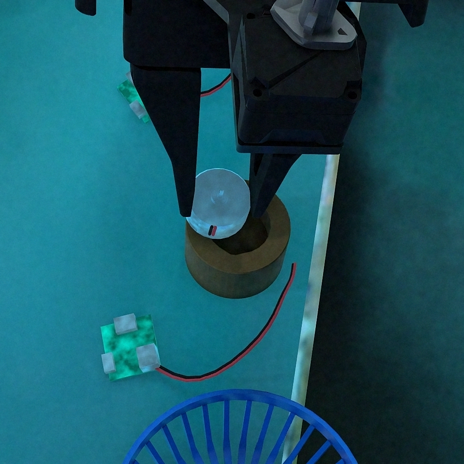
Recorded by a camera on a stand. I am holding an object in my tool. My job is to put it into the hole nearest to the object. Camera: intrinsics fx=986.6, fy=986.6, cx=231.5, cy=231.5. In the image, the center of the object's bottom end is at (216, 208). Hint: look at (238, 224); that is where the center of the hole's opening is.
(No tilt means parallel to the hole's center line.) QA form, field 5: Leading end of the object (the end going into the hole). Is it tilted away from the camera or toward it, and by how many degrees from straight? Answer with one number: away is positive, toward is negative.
5°
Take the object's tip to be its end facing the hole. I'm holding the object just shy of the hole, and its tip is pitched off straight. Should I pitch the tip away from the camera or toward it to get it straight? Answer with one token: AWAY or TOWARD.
TOWARD
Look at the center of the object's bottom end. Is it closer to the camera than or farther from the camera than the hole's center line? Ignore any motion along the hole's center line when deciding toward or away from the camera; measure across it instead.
farther
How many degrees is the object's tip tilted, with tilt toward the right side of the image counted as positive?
-4°
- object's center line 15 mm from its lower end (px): (220, 194)
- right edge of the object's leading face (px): (247, 213)
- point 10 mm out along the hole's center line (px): (240, 213)
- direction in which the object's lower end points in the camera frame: [-0.12, 0.33, 0.94]
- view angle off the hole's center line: 26 degrees
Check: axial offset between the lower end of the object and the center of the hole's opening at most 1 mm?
no
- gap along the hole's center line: 6.2 mm
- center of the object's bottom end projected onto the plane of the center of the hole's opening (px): (215, 216)
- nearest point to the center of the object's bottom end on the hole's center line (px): (239, 217)
